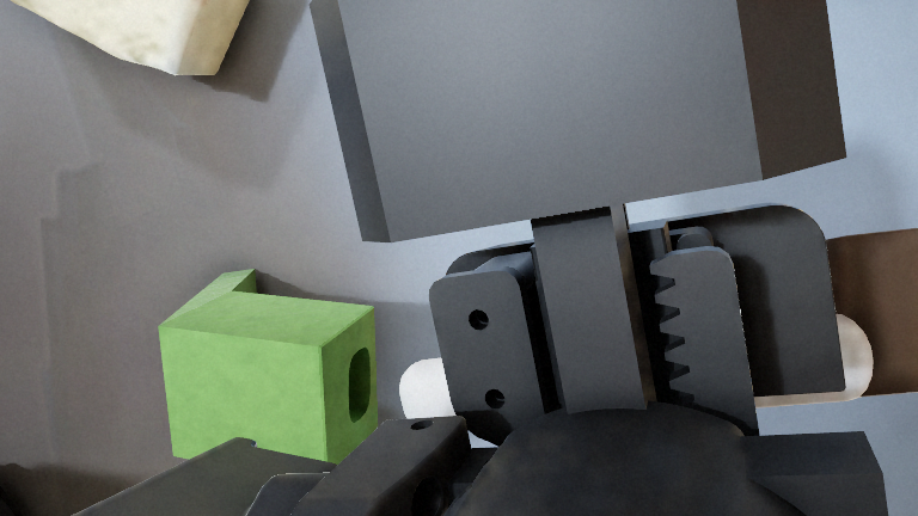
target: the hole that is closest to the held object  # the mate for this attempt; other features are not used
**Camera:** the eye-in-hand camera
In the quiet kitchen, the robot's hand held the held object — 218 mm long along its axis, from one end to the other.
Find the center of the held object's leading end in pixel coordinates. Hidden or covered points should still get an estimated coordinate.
(403, 398)

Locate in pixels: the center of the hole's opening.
(359, 384)

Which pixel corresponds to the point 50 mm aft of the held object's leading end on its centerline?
(576, 381)

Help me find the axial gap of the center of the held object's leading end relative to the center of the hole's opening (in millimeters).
11.1 mm

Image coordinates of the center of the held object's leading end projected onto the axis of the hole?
(396, 389)

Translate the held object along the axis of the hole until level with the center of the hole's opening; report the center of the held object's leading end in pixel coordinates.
(367, 393)

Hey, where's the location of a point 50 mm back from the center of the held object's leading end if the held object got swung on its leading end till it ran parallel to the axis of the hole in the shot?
(579, 424)

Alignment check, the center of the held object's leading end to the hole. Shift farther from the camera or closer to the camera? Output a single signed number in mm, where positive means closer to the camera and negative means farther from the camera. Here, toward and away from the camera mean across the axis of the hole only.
6.8

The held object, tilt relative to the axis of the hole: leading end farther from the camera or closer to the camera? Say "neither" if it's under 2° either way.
farther

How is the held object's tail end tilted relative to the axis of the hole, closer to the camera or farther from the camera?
closer

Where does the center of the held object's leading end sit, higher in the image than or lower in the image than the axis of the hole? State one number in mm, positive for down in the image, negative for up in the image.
2.0

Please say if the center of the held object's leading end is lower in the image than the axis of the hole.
yes

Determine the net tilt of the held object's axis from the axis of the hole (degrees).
14°
